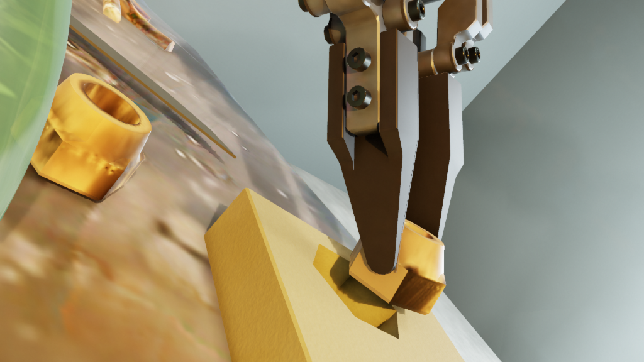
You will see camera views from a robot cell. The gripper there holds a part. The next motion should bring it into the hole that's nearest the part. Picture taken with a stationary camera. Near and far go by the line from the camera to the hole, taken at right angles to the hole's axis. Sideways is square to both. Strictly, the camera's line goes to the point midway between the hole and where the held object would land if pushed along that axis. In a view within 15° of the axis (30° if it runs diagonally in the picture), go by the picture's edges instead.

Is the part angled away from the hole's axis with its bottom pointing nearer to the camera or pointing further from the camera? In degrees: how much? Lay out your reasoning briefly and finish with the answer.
If it were straight, the part would be seen about 75° from end-on
It's seen about 76° from end-on
Its rear end leans 76 - 75 = 1° further from the camera, so its bottom points nearer to the camera
Answer: nearer, 1°

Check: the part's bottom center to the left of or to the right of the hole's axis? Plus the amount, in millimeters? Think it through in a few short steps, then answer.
Bottom at [385, 286], hole at [357, 289]
Gap along the axis ≈ 3.4 mm
Pushed straight in, it lands at [377, 295]
Its miss has a component of 18.9 px to the right
Scale that way ≈ 3.75 px/mm
Offset = 18.9 / 3.75 = 5.0 mm
Answer: right, 5.0 mm

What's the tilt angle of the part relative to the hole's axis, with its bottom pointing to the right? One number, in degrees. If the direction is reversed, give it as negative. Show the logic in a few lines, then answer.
Bottom at [385, 286]
10 mm back along its center line: [403, 256]
If it were straight, that would be at [410, 261]
The difference has a component of 8.6 px to the left
At about 3.72 px/mm, that's 8.6 / 3.72 = 2.3 mm
Its rear end leans asin(2.3 / 10) = 13° that way, so its bottom points to the right
Answer: +13

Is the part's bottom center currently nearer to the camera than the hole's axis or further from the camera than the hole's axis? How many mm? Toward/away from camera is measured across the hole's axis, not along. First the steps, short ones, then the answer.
Bottom at [385, 286], hole at [357, 289]
Gap along the axis ≈ 3.4 mm
Pushed straight in, it lands at [377, 295]
Its miss has a component of 10.1 px further from the camera
Scale that way ≈ 1.09 px/mm
Offset = 10.1 / 1.09 = 9.3 mm
Answer: further, 9.3 mm
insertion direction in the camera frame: [-0.65, 0.73, 0.21]
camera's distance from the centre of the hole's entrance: 15.4 cm
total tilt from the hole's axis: 13°
